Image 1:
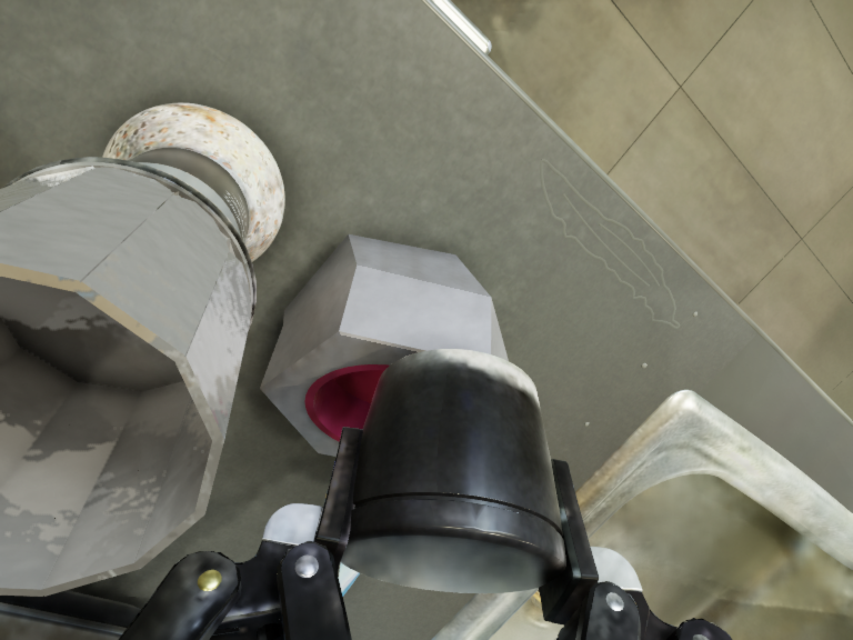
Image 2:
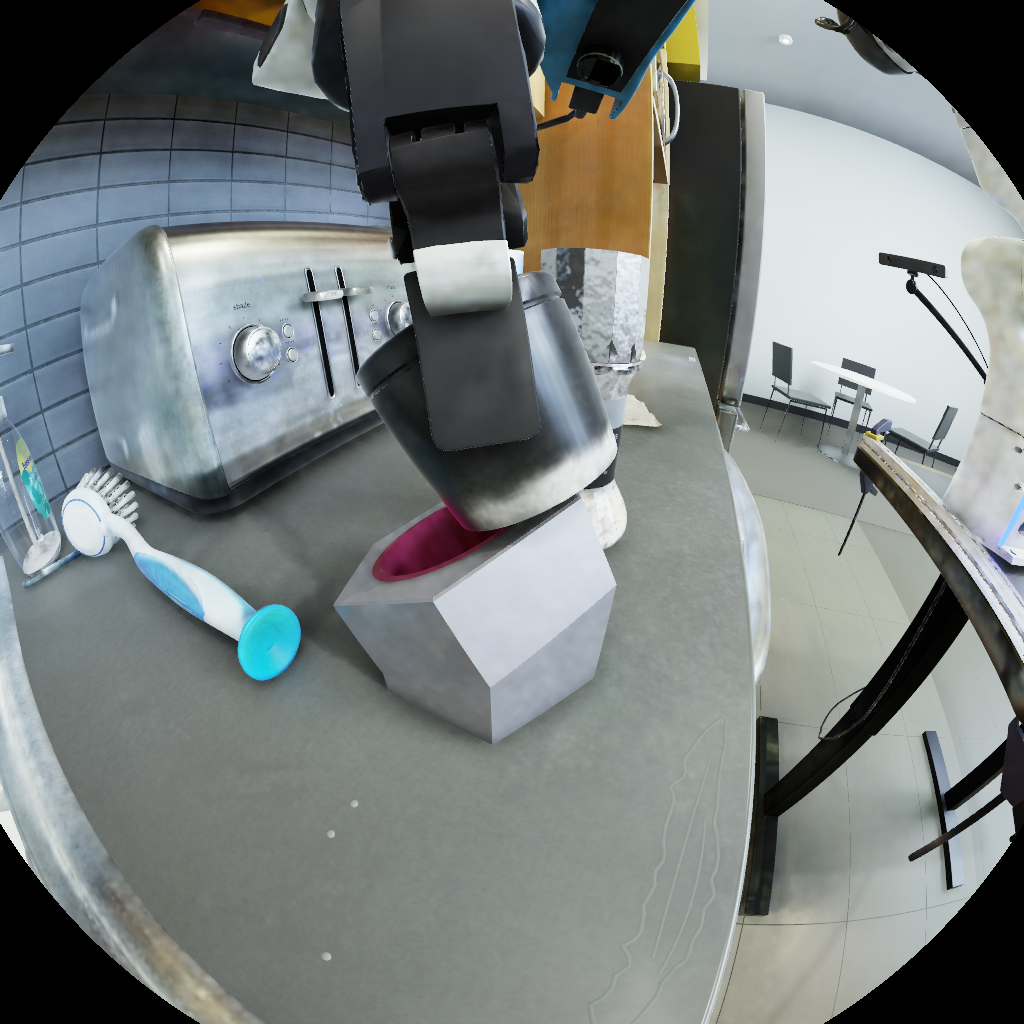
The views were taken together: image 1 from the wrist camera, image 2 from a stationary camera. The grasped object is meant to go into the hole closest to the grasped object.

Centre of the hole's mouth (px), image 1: (390, 416)
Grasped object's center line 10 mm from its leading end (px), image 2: (522, 452)
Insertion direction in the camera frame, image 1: [0.09, -0.74, 0.67]
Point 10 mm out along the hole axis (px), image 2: (439, 500)
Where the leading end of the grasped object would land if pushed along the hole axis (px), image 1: (457, 377)
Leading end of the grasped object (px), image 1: (456, 393)
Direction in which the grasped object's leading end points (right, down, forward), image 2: [0.46, 0.83, 0.30]
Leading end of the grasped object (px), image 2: (537, 482)
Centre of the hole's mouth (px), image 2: (453, 525)
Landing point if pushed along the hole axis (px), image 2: (546, 501)
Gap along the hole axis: 6.1 mm
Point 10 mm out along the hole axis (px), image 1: (387, 441)
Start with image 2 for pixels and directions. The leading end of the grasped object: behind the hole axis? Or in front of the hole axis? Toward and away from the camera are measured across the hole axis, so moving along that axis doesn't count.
In front
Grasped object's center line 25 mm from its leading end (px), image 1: (451, 468)
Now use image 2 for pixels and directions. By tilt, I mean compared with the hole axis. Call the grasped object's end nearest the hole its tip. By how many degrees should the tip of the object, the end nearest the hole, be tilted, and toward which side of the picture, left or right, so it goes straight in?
3° to the left
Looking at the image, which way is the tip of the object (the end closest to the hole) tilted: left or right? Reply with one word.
right
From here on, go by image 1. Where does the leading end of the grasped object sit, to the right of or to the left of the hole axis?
Right
